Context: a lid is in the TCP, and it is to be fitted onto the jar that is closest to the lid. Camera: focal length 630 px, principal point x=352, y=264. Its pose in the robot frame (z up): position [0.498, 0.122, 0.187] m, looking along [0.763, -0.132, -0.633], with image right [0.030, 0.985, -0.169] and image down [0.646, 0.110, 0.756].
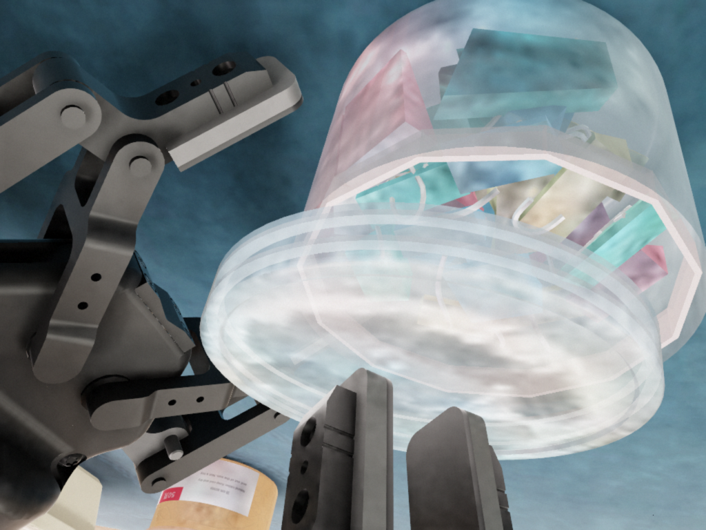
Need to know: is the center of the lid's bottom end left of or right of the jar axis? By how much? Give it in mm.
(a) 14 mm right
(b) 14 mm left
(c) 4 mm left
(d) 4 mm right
b
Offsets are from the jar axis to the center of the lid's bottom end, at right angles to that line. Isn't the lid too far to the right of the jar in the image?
No
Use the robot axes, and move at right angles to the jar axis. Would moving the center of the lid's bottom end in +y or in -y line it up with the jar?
+y
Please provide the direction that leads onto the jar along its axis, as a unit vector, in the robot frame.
[0.00, 0.00, -1.00]
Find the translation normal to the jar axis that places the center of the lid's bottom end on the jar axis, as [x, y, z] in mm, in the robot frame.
[-2.3, 13.8, 0.0]
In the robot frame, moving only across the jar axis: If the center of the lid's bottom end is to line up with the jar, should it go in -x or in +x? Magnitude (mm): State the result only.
-x, 2 mm
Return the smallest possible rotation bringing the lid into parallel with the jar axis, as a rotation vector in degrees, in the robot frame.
[-1, -7, 0]
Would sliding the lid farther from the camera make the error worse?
Yes
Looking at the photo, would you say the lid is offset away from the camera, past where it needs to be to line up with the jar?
Yes
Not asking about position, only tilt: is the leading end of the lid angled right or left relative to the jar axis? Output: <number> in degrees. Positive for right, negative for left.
1.0
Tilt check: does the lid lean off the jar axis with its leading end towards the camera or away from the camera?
towards
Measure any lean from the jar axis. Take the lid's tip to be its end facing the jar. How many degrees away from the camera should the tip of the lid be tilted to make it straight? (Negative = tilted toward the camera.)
7.1°
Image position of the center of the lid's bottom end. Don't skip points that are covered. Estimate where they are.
x=423, y=338
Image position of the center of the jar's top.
x=485, y=301
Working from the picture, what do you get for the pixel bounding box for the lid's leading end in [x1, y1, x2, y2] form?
[216, 202, 659, 418]
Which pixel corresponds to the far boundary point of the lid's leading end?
x=424, y=414
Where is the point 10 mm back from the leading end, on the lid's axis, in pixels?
x=418, y=377
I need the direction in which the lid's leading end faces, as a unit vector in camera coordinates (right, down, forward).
[0.18, -0.83, 0.53]
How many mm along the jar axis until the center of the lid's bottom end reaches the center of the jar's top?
11 mm
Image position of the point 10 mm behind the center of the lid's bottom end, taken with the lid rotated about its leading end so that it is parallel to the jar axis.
x=419, y=374
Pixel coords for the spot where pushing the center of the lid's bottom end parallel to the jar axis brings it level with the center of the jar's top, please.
x=428, y=300
